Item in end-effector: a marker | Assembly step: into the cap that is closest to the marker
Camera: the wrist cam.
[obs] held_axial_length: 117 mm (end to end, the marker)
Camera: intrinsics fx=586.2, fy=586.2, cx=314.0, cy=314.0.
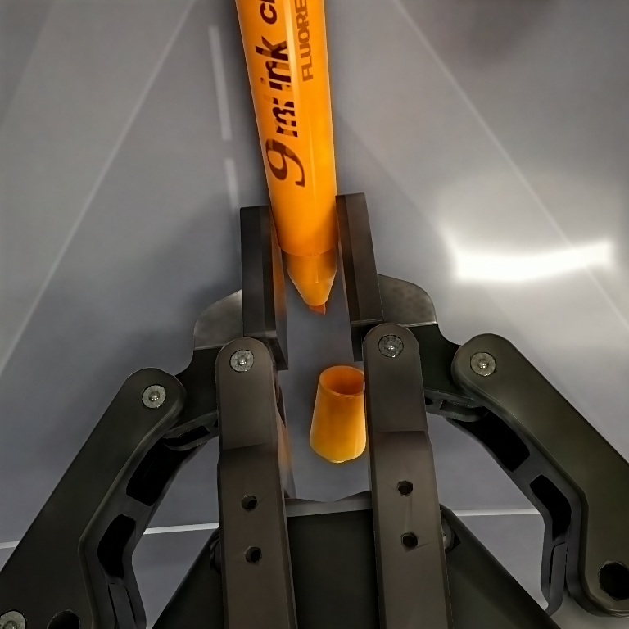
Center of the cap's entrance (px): [345, 380]
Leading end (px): [319, 311]
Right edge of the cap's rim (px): [367, 383]
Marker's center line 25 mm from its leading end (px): [311, 241]
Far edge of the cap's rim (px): [346, 367]
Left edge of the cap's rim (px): [323, 378]
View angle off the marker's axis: 50°
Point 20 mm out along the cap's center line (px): [352, 324]
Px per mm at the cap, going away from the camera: 2.0

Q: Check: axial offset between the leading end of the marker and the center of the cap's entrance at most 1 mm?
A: No
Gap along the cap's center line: 20 mm
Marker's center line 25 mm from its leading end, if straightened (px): [327, 233]
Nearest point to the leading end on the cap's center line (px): [352, 326]
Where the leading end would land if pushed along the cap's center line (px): [314, 365]

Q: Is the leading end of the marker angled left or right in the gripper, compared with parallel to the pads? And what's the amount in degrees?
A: 0°

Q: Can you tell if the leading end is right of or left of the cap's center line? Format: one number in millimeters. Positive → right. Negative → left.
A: -10

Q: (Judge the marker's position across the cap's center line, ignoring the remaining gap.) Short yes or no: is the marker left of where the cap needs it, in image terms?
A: Yes

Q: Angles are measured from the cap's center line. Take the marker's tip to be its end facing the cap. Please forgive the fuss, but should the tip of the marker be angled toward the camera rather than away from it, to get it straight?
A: Yes

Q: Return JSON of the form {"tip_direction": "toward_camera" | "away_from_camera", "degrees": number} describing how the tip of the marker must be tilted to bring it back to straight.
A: {"tip_direction": "toward_camera", "degrees": 11}

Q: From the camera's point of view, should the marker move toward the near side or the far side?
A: Toward the near side.

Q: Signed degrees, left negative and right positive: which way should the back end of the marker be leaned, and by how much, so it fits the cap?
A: +9°
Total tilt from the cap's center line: 14°
